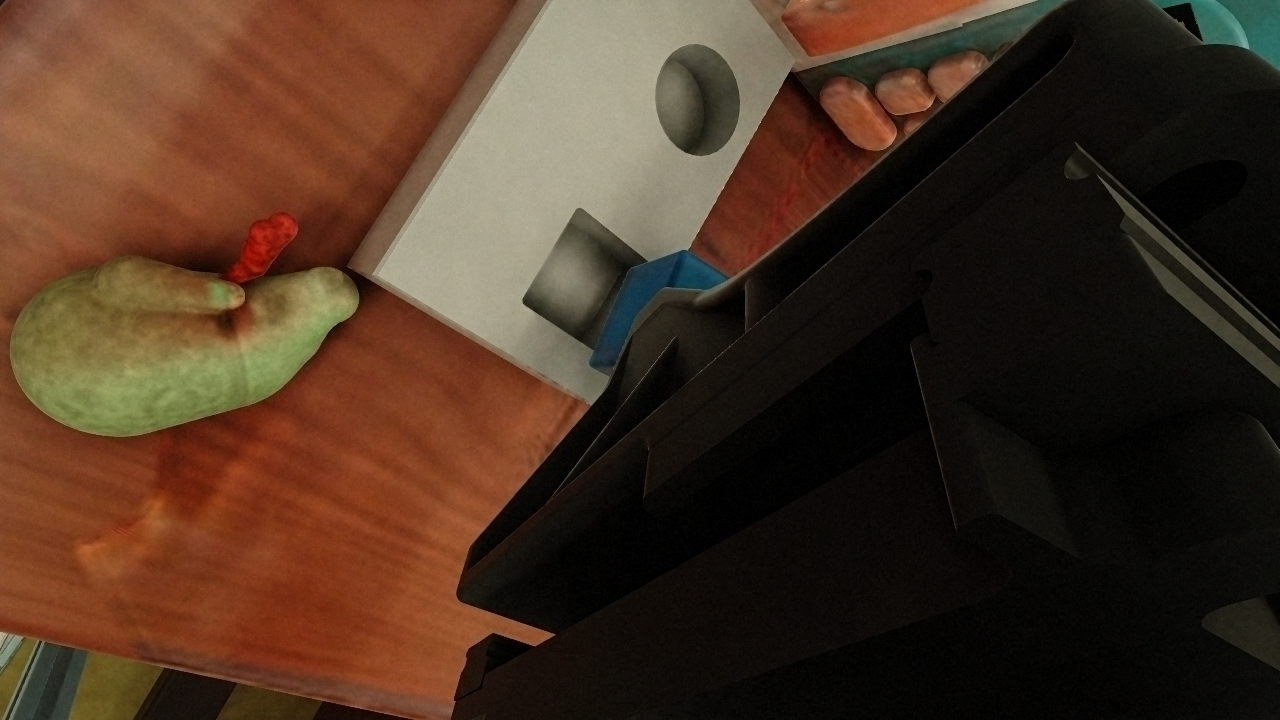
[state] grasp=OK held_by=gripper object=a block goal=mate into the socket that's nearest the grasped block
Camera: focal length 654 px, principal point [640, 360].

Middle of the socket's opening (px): [592, 284]
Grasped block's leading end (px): [652, 339]
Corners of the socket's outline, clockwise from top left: [578, 205], [656, 267], [604, 357], [520, 302]
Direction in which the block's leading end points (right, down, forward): [-0.45, 0.03, 0.89]
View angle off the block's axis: 28°
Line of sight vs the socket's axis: 28°
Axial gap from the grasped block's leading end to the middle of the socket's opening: 12.9 mm
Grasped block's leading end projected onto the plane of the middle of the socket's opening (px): [629, 333]
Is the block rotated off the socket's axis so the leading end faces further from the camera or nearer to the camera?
Further
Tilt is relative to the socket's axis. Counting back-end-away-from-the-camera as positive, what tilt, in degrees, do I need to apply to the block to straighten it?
7 degrees
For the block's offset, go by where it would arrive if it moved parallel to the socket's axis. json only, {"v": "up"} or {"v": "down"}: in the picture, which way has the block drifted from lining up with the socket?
{"v": "down"}
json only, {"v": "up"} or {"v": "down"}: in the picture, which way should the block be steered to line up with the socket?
{"v": "up"}
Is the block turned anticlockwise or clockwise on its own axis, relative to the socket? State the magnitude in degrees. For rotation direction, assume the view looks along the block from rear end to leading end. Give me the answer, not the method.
Anticlockwise, 4°
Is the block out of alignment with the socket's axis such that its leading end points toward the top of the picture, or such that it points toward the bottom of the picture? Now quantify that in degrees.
Down, 11°
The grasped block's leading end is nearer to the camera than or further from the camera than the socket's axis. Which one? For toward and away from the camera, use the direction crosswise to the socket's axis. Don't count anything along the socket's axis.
Further
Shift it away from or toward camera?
Toward
